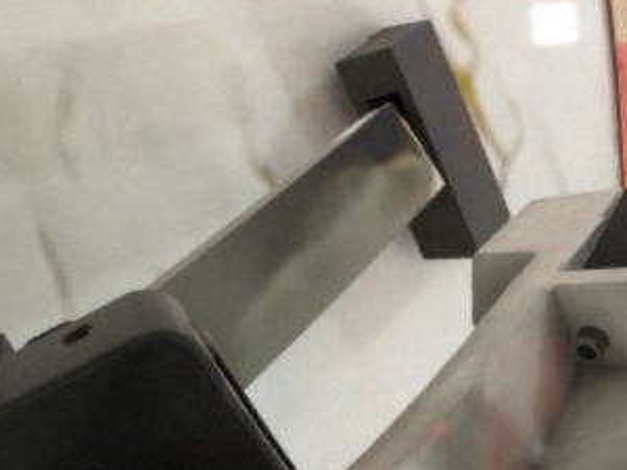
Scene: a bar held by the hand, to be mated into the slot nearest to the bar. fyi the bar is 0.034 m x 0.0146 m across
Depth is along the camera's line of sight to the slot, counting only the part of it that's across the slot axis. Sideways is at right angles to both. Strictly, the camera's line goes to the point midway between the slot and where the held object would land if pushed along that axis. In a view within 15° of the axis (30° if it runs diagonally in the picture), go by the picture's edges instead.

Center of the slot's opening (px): (400, 137)
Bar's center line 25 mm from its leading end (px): (364, 186)
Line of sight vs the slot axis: 43 degrees
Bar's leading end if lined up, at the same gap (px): (380, 155)
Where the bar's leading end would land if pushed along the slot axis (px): (424, 130)

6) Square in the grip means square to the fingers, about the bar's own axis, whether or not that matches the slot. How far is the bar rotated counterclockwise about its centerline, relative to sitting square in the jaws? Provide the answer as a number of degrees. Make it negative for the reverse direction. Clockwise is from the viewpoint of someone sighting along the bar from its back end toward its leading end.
+10

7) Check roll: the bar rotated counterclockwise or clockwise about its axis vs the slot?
Counterclockwise

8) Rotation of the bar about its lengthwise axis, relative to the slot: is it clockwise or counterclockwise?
Counterclockwise

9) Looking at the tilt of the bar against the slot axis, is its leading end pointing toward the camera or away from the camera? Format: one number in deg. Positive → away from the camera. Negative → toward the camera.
-1

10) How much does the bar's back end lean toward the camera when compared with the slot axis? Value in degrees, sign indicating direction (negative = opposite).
-1

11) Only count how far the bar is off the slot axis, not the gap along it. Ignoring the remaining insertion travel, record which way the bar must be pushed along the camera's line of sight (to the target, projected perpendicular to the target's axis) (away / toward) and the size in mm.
Away, 11 mm

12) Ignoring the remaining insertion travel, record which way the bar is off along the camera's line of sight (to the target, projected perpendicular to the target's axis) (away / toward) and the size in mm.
Toward, 11 mm

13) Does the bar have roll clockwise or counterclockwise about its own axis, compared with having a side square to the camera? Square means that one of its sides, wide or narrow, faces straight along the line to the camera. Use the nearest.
Clockwise
